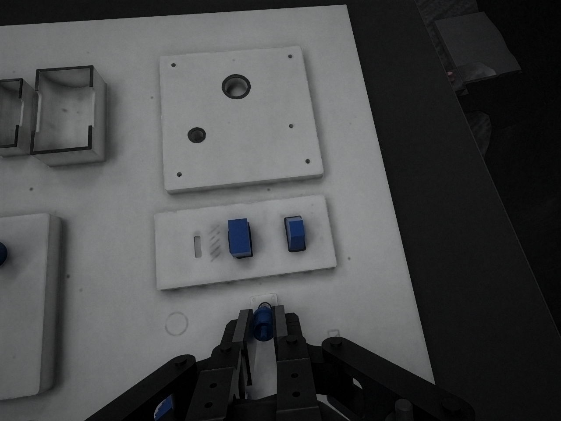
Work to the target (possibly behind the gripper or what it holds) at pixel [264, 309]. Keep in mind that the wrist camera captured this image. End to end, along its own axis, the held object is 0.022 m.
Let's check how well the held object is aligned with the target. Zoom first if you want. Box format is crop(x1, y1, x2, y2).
crop(210, 280, 310, 380)
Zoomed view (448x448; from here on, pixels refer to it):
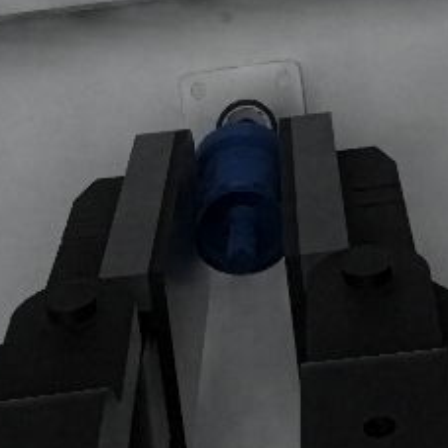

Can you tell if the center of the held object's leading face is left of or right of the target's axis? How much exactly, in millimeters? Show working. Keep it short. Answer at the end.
Leading end at x=243, y=168, target at x=246, y=131
Gap along the axis ≈ 4.2 mm
Pushed straight on, it lands at x=243, y=166
Its miss has a component of 3.2 px left
Scale that way ≈ 7.49 px/mm
Offset = 3.2 / 7.49 = 0.4 mm
So: 0.4 mm left

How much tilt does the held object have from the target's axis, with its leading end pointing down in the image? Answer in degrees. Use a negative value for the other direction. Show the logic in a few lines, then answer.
Leading end at x=243, y=168
20 mm back along its center line: x=241, y=255
If it were straight, that would be at x=243, y=177
The difference has a component of 79.8 px down in the image
At about 9.06 px/mm, that's 79.8 / 9.06 = 8.8 mm
Its tail end leans asin(8.8 / 20) = 26° that way, so its leading end points up in the image
So: -26

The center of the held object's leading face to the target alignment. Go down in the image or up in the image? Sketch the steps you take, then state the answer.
Leading end at x=243, y=168, target at x=246, y=131
Gap along the axis ≈ 4.2 mm
Pushed straight on, it lands at x=243, y=166
Its miss has a component of 34.7 px down in the image
Scale that way ≈ 7.82 px/mm
Offset = 34.7 / 7.82 = 4.4 mm
So: up
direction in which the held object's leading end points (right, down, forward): [-0.04, -0.18, 0.98]
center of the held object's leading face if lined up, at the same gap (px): x=246, y=132
